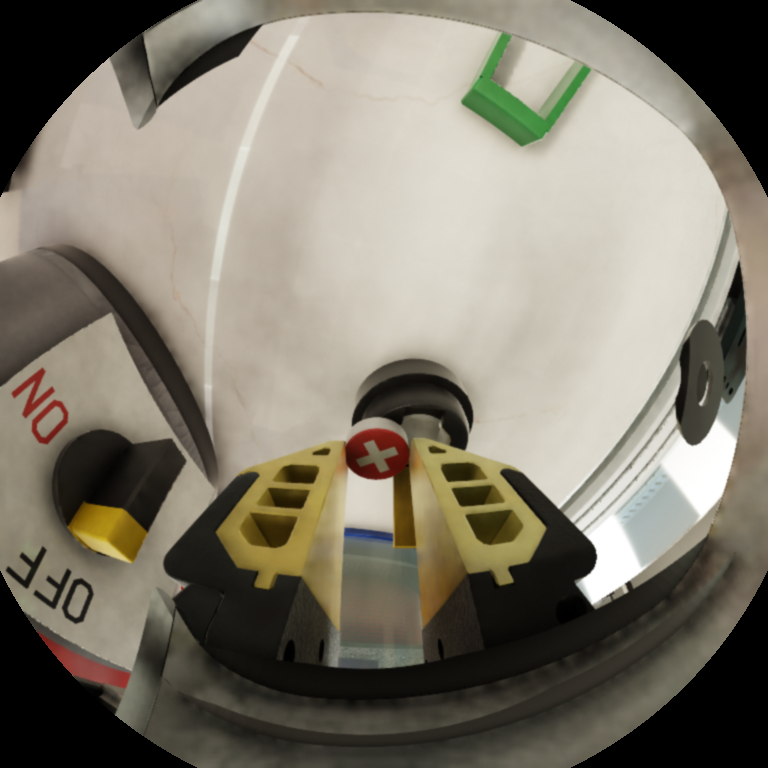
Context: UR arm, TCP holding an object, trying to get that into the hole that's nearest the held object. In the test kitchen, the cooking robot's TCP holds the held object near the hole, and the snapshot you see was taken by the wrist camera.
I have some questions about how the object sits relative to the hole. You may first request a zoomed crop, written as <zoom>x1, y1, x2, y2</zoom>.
<zoom>240, 260, 500, 520</zoom>
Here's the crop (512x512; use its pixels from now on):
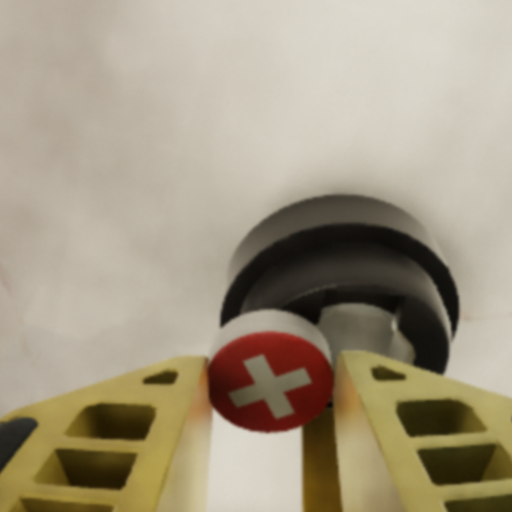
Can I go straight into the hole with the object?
No. Tilt the object's rear end 5° farther from the camera, pivoting on its leading end. Shift the object 15 mm right and 7 mm farther from the camera. Then guide it straight in.
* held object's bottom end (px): (269, 360)
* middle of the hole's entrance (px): (349, 361)
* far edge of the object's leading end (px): (275, 405)
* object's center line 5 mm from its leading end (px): (269, 377)
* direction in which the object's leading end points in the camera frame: [-0.03, -0.43, 0.90]
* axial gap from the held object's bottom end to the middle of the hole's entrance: 5 mm
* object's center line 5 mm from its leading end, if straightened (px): (269, 379)
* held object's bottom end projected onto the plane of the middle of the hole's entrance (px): (269, 341)
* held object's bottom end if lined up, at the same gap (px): (352, 380)
